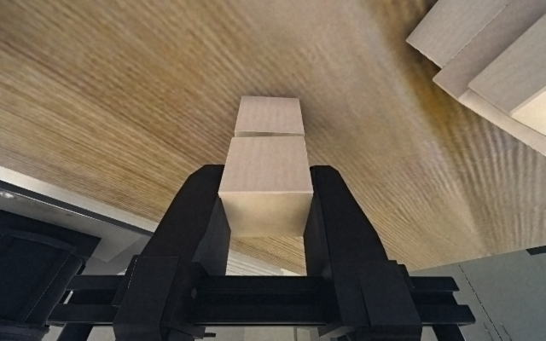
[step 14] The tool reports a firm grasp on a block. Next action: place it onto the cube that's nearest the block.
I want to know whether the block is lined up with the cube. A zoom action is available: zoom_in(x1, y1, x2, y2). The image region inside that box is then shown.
zoom_in(190, 100, 340, 250)
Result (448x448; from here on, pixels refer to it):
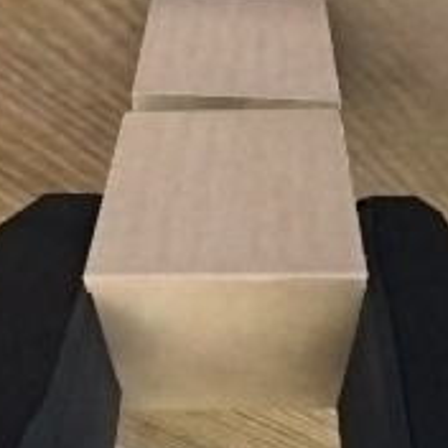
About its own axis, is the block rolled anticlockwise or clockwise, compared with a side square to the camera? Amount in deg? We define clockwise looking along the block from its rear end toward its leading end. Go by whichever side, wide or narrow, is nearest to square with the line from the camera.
3° anticlockwise
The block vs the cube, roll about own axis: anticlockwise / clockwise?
Anticlockwise
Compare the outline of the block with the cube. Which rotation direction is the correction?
Clockwise
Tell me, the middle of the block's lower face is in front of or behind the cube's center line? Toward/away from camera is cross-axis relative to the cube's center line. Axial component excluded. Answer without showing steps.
In front
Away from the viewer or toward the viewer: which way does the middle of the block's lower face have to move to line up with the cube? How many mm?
1.9 mm away
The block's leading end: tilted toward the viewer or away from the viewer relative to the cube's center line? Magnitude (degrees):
1° away
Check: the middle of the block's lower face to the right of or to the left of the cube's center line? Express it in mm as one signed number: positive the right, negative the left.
0.1
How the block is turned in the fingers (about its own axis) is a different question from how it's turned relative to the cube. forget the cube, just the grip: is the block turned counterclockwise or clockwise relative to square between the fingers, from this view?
counterclockwise
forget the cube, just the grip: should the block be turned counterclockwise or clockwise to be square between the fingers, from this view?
clockwise
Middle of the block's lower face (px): (234, 184)
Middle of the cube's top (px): (234, 173)
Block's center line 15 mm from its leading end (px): (233, 262)
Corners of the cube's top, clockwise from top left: (130, 91), (343, 100), (316, 237), (146, 231)
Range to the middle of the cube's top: 9.8 cm
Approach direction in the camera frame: [0.01, -0.74, 0.67]
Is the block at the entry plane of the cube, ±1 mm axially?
No
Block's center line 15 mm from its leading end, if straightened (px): (232, 263)
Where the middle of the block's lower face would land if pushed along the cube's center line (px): (235, 164)
